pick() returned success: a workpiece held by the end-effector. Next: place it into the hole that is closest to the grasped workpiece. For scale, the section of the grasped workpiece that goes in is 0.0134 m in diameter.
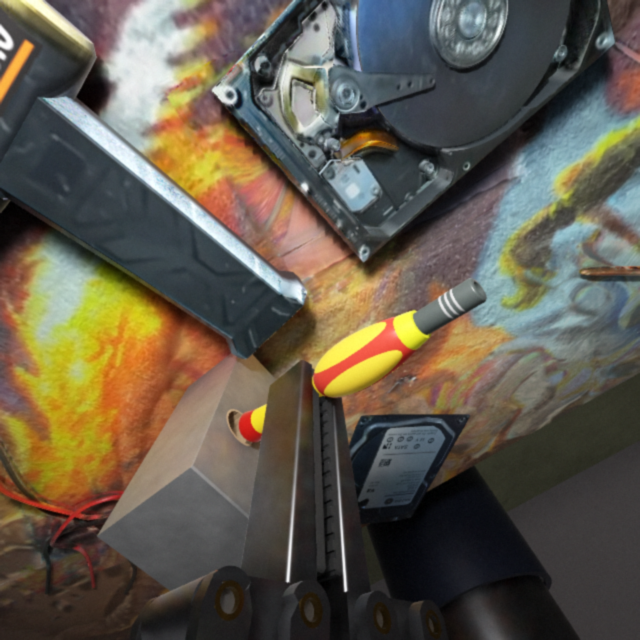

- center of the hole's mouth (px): (241, 427)
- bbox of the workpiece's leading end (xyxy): [237, 413, 263, 443]
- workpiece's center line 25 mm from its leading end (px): (284, 407)
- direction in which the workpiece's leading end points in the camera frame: [-0.64, 0.49, 0.59]
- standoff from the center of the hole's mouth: 4.5 mm
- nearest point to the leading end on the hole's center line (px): (249, 421)
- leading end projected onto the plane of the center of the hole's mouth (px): (242, 433)

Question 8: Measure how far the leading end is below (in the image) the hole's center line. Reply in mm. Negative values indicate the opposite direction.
+2.5

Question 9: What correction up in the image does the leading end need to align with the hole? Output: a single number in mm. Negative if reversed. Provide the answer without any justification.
+2.5

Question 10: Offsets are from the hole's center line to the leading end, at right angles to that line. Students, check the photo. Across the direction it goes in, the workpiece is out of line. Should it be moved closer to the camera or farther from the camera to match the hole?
Farther

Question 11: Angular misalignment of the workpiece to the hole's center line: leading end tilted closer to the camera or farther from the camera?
farther

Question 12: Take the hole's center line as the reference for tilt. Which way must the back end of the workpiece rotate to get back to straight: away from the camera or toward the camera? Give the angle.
Away from the camera, 26°
